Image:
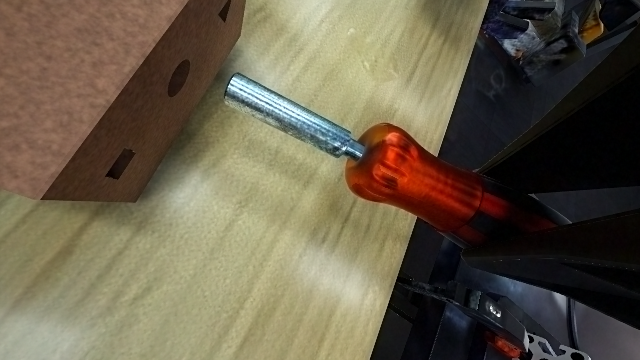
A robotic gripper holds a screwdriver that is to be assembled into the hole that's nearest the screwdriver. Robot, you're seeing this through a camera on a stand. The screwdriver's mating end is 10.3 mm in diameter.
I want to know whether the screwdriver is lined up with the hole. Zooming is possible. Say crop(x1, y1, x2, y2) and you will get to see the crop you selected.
crop(110, 0, 350, 240)
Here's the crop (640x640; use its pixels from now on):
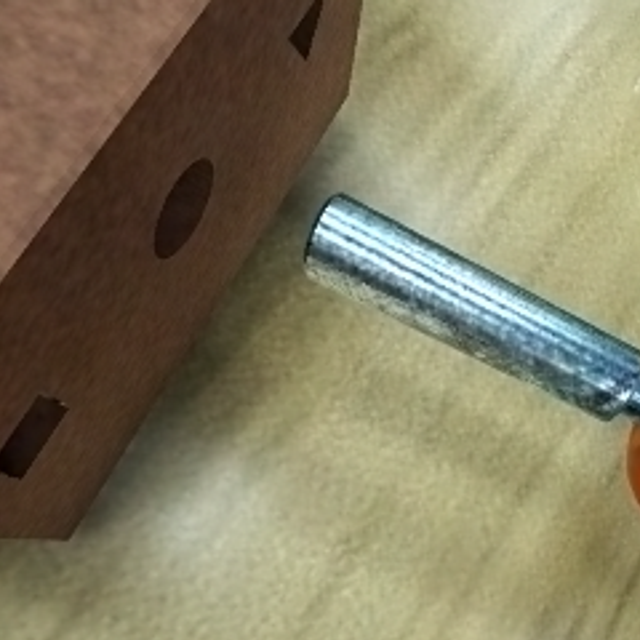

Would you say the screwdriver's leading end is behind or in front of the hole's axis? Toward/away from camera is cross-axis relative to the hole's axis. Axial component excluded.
behind

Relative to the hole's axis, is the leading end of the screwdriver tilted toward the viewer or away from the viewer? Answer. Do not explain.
away

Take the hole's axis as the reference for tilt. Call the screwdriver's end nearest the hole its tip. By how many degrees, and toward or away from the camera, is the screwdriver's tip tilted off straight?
5 degrees, away from the camera.

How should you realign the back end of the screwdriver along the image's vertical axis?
Tilt it down

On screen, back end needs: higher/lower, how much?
Lower, 4°
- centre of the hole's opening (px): (184, 209)
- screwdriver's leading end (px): (321, 233)
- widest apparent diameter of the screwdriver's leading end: 92 px
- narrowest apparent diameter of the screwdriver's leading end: 23 px
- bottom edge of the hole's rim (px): (161, 259)
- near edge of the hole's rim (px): (165, 201)
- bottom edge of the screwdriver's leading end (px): (303, 275)
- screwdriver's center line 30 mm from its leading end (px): (553, 351)
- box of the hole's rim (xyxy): [153, 158, 213, 259]
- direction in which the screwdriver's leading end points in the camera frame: [-0.88, -0.40, -0.24]
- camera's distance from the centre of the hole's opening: 8.1 cm
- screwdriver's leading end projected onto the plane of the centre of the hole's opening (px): (216, 171)
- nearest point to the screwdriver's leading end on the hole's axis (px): (295, 272)
